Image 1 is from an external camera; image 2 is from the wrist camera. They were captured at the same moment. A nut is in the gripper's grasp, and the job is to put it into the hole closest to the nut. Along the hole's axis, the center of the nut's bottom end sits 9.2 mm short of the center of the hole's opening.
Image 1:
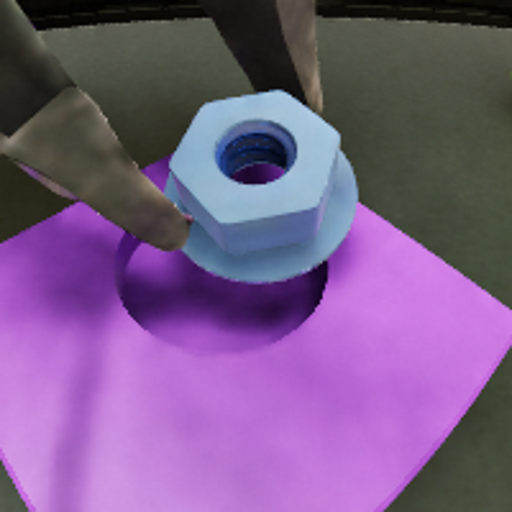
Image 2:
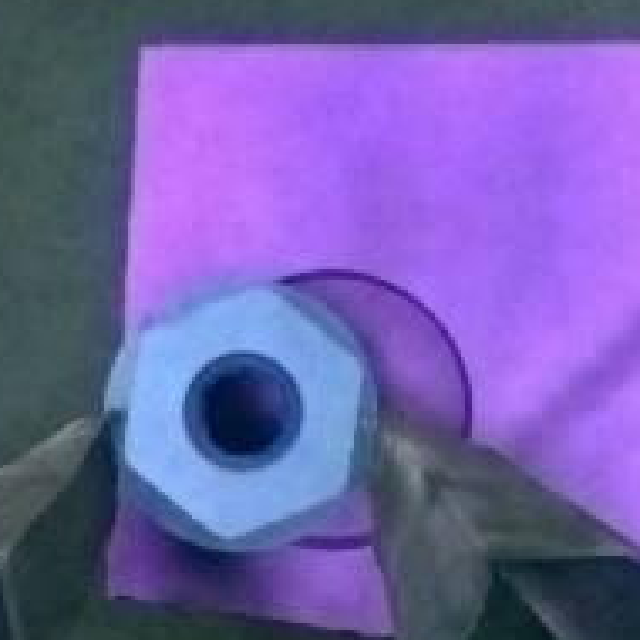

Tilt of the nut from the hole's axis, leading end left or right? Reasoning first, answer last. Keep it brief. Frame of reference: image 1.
Leading end at (260, 194)
10 mm back along its center line: (256, 159)
If it were straight, that would be at (262, 149)
The difference has a component of 6.0 px left
At about 6.26 px/mm, that's 6.0 / 6.26 = 1.0 mm
Its tail end leans asin(1.0 / 10) = 6° that way, so its leading end points right
Final answer: Right
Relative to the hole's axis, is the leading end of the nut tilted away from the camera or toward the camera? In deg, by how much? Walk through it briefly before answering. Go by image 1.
Leading end at (260, 194)
10 mm back along its center line: (256, 159)
If it were straight, that would be at (262, 149)
The difference has a component of 9.0 px toward the camera
At about 3.94 px/mm, that's 9.0 / 3.94 = 2.3 mm
Its tail end leans asin(2.3 / 10) = 13° that way, so its leading end points away from the camera
Final answer: 13 degrees away
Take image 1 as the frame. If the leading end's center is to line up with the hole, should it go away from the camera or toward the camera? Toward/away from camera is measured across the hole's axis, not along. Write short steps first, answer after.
Leading end at (260, 194), hole at (221, 257)
Gap along the axis ≈ 9.2 mm
Pushed straight in, it lands at (258, 229)
Its miss has a component of 28.6 px away from the camera
Scale that way ≈ 4.14 px/mm
Offset = 28.6 / 4.14 = 6.9 mm
Final answer: Toward
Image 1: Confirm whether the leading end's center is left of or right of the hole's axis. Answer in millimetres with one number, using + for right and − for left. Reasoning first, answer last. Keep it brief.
Leading end at (260, 194), hole at (221, 257)
Gap along the axis ≈ 9.2 mm
Pushed straight in, it lands at (258, 229)
Its miss has a component of 36.5 px right
Scale that way ≈ 5.44 px/mm
Offset = 36.5 / 5.44 = 6.7 mm
Final answer: +6.7
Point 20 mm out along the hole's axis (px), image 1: (218, 173)
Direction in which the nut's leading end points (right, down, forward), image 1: [0.17, 0.59, 0.79]
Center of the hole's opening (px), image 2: (325, 412)
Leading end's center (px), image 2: (242, 414)
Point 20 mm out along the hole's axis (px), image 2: (309, 423)
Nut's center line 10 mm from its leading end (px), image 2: (244, 412)
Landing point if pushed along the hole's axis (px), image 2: (257, 410)
